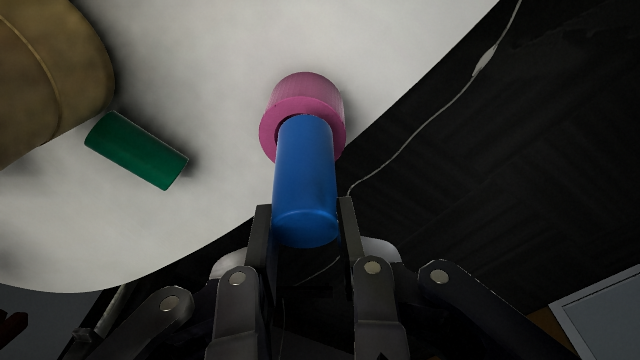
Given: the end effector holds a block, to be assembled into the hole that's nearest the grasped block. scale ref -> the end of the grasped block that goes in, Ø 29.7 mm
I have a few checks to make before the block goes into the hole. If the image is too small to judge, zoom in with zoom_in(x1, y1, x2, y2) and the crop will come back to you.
zoom_in(170, 0, 450, 280)
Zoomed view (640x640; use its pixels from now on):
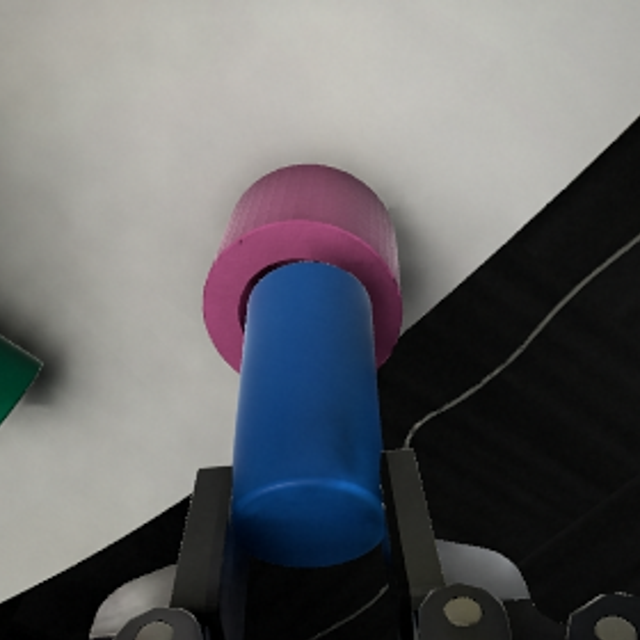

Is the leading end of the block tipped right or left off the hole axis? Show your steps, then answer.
Leading end at x=309, y=309
50 mm back along its center line: x=311, y=480
If it were straight, that would be at x=293, y=445
The difference has a component of 22.4 px right
At about 5.38 px/mm, that's 22.4 / 5.38 = 4.2 mm
Its back end leans asin(4.2 / 50) = 5° that way, so its leading end points left
Answer: Left

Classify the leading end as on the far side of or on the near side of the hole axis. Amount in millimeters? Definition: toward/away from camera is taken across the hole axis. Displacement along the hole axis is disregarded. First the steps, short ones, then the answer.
Leading end at x=309, y=309, hole at x=302, y=317
Gap along the axis ≈ 13.7 mm
Pushed straight in, it lands at x=312, y=283
Its miss has a component of 35.0 px to the near side
Scale that way ≈ 3.43 px/mm
Offset = 35.0 / 3.43 = 10.2 mm
Answer: 10.2 mm to the near side

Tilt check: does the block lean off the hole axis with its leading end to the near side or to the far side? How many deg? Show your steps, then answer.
If it were straight, the block would be seen about 29° from end-on
It's seen about 40° from end-on
Its back end leans 40 - 29 = 11° to the far side, so its leading end points to the near side
Answer: 11° to the near side
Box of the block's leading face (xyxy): [247, 259, 371, 354]
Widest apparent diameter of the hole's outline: 129 px
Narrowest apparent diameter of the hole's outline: 110 px
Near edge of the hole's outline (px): x=309, y=258
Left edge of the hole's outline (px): x=238, y=308
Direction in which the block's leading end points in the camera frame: [-0.04, -0.75, 0.66]
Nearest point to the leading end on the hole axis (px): x=298, y=344
